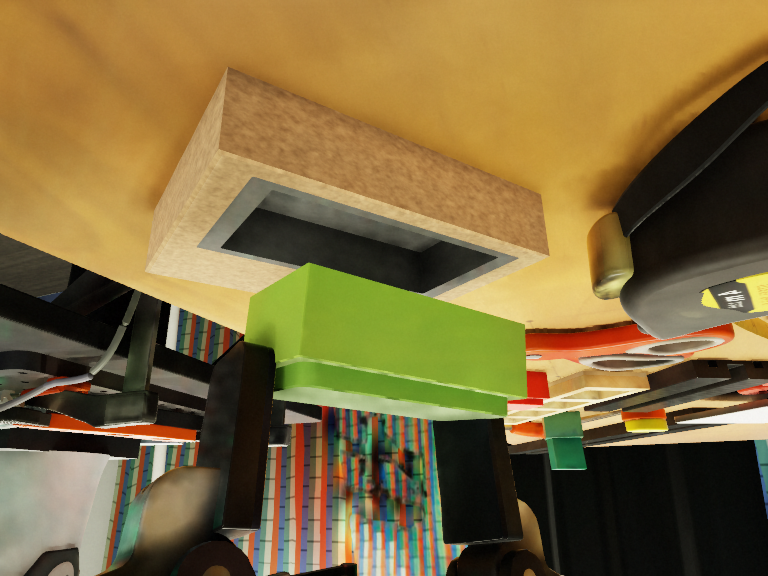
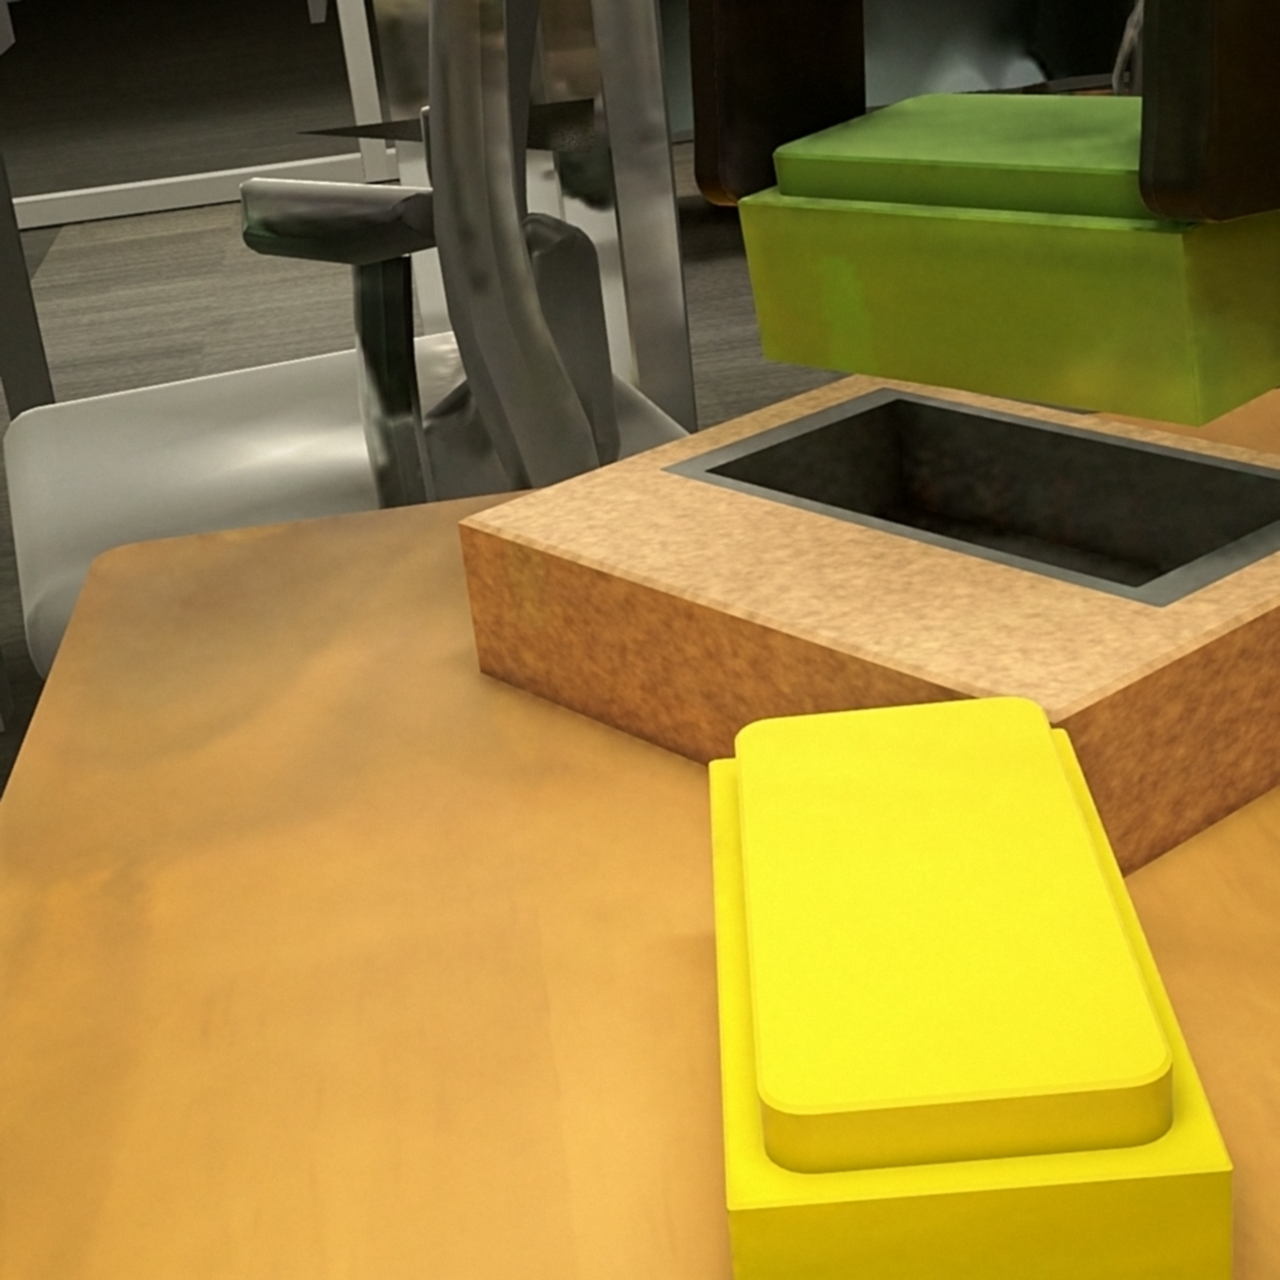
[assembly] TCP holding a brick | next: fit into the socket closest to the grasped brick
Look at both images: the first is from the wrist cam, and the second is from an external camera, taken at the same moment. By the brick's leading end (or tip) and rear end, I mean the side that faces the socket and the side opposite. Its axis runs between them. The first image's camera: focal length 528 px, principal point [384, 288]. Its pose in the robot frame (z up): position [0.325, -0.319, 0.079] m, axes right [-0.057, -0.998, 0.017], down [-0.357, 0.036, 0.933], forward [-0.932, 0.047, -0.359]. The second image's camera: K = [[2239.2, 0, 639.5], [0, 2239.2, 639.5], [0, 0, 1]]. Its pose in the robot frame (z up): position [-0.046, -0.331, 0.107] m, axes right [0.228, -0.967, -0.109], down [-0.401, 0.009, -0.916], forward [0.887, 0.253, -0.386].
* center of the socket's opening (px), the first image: [363, 252]
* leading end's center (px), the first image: [391, 310]
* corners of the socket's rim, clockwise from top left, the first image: [270, 189], [498, 257], [423, 294], [220, 248]
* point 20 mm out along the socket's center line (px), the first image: [363, 325]
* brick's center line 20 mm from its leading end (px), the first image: [387, 389]
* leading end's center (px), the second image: [1059, 344]
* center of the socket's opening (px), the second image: [1001, 481]
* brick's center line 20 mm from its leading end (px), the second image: [1036, 166]
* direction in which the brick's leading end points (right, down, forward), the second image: [0.19, 0.90, 0.39]
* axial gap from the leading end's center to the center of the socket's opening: 16.1 mm
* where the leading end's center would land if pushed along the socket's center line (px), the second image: [1064, 482]
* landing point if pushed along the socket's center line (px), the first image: [390, 253]
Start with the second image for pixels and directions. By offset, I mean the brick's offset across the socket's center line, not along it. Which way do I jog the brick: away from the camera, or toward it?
away
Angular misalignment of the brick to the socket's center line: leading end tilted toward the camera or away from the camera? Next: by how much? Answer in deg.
away, 1°
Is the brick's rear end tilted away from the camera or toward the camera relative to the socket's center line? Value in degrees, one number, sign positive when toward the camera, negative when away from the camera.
1
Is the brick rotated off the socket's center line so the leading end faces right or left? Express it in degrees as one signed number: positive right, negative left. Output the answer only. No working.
5
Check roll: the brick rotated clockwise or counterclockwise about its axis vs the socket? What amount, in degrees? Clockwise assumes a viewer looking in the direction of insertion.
clockwise, 1°
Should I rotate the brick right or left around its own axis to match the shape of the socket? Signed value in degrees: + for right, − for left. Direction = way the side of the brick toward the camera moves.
1
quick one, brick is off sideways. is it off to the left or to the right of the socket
to the right
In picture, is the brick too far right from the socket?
Yes
